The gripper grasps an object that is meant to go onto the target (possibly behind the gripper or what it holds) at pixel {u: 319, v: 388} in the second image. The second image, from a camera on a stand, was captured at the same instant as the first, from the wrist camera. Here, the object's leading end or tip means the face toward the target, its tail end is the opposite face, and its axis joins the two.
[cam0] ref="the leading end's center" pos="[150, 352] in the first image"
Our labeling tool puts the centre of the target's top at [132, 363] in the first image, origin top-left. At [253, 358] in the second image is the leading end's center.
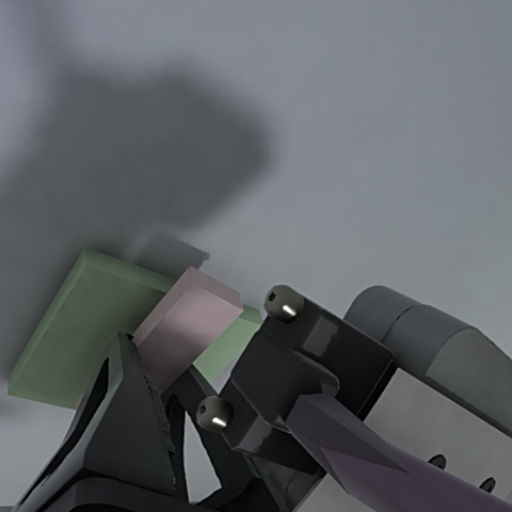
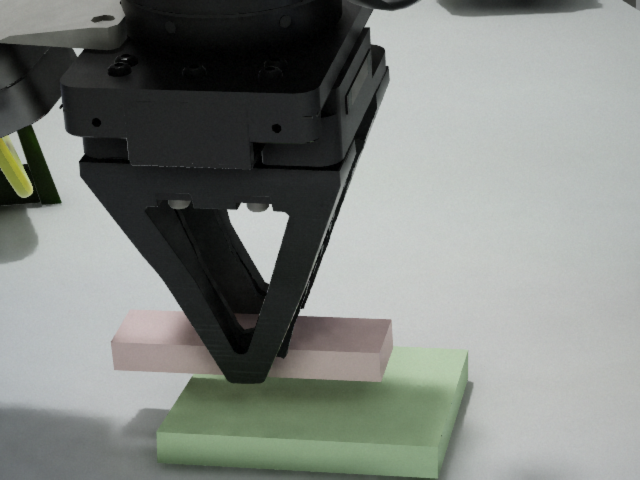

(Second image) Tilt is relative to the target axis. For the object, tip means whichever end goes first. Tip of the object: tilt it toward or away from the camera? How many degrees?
Toward, 9°

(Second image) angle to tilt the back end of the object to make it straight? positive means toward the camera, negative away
-9°

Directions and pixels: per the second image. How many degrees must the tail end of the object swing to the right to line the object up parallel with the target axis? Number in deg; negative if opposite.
3

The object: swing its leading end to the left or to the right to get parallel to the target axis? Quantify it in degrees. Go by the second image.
Left, 3°

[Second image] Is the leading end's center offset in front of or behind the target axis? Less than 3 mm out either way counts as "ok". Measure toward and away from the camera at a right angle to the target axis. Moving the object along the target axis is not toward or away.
ok

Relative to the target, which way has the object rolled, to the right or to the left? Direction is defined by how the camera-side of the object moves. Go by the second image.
Left

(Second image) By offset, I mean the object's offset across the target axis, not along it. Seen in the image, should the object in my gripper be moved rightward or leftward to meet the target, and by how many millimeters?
Rightward, 18 mm
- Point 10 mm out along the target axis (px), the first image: [135, 384]
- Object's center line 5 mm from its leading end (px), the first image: [150, 362]
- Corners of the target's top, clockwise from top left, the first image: [85, 264], [267, 326], [163, 427], [6, 395]
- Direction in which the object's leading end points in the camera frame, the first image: [-0.03, -0.64, 0.77]
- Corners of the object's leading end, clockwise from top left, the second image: [132, 336], [393, 347], [381, 382], [113, 370]
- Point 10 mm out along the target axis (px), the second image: [319, 355]
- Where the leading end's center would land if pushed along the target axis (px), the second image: [254, 390]
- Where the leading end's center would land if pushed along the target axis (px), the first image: [146, 332]

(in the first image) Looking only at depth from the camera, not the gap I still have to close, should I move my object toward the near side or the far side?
Toward the far side.

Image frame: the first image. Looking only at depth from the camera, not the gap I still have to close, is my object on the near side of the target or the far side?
It's on the near side.
